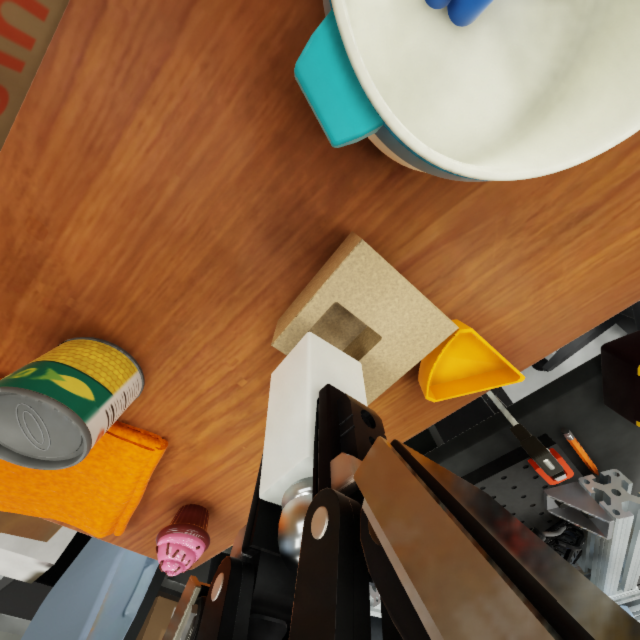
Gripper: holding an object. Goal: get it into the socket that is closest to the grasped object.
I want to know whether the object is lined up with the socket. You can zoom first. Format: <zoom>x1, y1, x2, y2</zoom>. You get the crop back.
<zoom>200, 230, 410, 440</zoom>
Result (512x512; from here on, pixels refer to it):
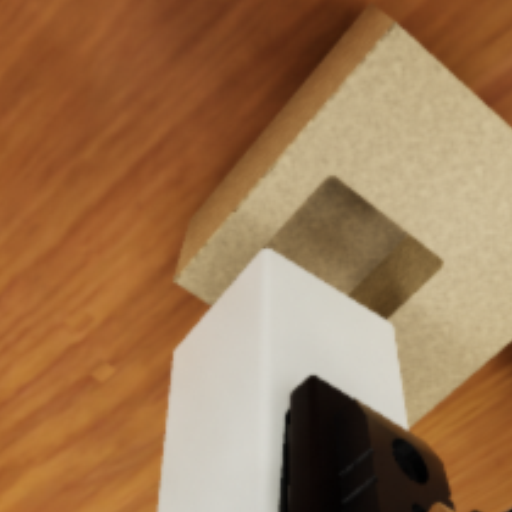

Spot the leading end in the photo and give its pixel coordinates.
[282, 337]

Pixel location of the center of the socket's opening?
[338, 273]

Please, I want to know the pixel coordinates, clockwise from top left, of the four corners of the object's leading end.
[264, 242], [395, 323], [297, 416], [171, 351]

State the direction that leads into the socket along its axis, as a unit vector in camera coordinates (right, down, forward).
[-0.03, -0.43, 0.90]

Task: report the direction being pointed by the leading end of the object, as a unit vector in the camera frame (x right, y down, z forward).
[-0.03, -0.50, 0.87]

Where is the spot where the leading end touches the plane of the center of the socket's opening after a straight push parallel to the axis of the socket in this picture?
[281, 292]

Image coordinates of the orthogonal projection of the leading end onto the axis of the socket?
[346, 316]

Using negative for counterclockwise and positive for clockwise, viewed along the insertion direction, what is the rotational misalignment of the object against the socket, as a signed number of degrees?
-2°

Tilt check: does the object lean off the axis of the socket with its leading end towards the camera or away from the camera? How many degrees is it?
towards, 4°

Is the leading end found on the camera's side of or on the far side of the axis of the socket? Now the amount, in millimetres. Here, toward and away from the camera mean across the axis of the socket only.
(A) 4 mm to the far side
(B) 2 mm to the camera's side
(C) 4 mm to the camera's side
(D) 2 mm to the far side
A

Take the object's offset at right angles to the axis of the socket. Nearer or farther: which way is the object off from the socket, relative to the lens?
Farther
